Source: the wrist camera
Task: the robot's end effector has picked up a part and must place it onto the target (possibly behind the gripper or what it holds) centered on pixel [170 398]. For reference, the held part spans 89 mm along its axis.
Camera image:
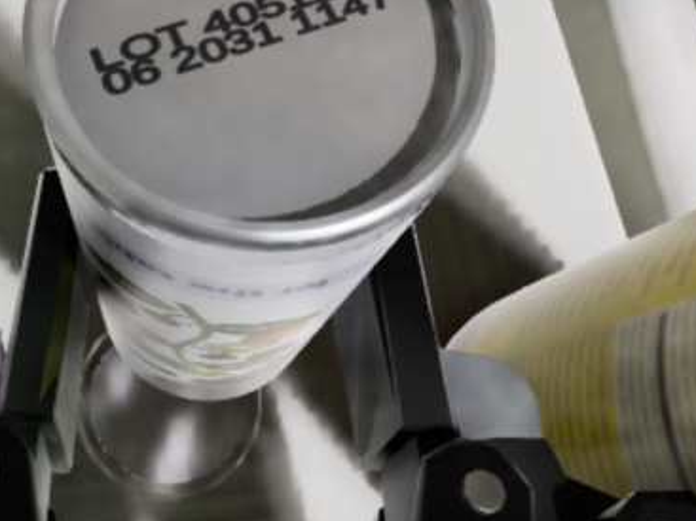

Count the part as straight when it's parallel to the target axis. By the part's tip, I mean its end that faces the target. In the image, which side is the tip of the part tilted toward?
Right
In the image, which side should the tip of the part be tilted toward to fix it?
Left
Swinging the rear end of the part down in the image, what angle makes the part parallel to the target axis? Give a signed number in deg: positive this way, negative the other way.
+1
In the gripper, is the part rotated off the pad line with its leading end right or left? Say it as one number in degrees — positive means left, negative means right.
0
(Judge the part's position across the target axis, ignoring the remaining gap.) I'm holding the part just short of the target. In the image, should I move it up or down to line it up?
down
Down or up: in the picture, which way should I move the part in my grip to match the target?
down
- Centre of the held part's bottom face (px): (207, 292)
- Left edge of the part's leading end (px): (102, 291)
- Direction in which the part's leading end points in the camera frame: [-0.05, 0.37, 0.93]
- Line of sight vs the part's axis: 15°
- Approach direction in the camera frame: [-0.16, 0.35, 0.92]
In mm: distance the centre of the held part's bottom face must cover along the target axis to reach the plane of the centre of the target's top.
Unclear when looking along the axis: roughly 22 to 40 mm. A look from the side would settle it.
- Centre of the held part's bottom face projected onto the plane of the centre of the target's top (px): (189, 319)
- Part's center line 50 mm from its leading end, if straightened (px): (268, 203)
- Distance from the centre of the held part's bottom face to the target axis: 17.6 mm
